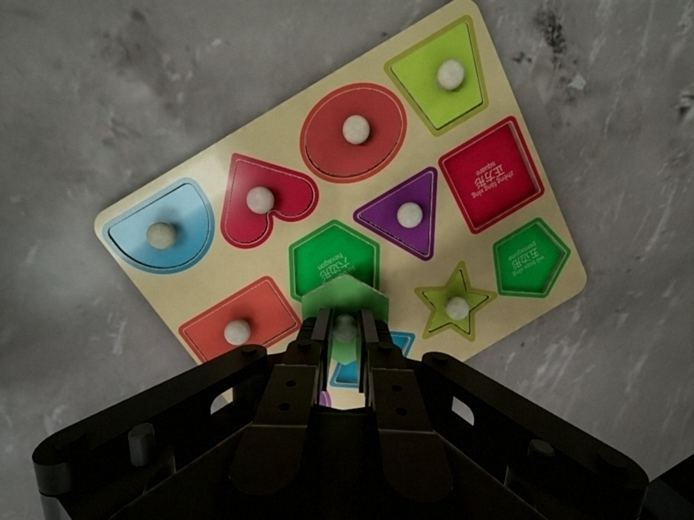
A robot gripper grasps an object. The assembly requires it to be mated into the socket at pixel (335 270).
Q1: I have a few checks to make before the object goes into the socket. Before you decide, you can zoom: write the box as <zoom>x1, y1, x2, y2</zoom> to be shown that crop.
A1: <zoom>200, 100, 490, 390</zoom>
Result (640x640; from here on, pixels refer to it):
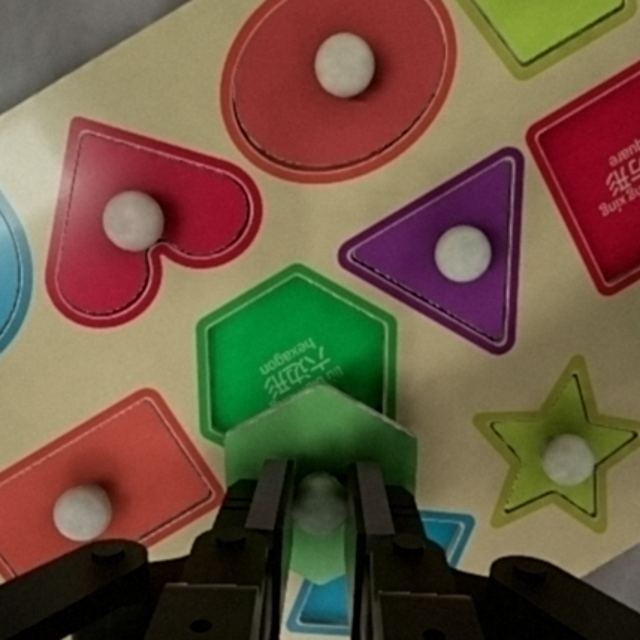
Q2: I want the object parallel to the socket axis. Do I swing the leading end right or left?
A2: left
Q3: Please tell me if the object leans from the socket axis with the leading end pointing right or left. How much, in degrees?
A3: 7 deg right
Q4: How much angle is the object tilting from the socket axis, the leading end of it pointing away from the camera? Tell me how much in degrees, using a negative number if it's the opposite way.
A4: -2
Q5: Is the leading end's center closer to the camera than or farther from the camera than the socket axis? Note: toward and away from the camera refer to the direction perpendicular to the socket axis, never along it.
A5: farther
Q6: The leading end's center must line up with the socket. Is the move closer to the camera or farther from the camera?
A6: closer
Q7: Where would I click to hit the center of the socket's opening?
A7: (298, 376)
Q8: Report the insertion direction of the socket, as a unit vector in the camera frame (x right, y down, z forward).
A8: [-0.11, -0.19, 0.98]
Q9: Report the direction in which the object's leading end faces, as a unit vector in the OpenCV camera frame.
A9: [0.01, -0.26, 0.97]
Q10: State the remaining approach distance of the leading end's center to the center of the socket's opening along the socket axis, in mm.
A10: Unclear from nearly end-on: about 14 to 33 mm. A side view would settle it.
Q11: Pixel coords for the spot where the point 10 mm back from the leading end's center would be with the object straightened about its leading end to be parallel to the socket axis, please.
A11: (325, 500)
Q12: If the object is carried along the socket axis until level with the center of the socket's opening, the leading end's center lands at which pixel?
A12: (313, 457)
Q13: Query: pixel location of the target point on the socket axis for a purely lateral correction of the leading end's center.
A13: (304, 394)
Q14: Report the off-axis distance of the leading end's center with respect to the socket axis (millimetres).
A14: 21.9
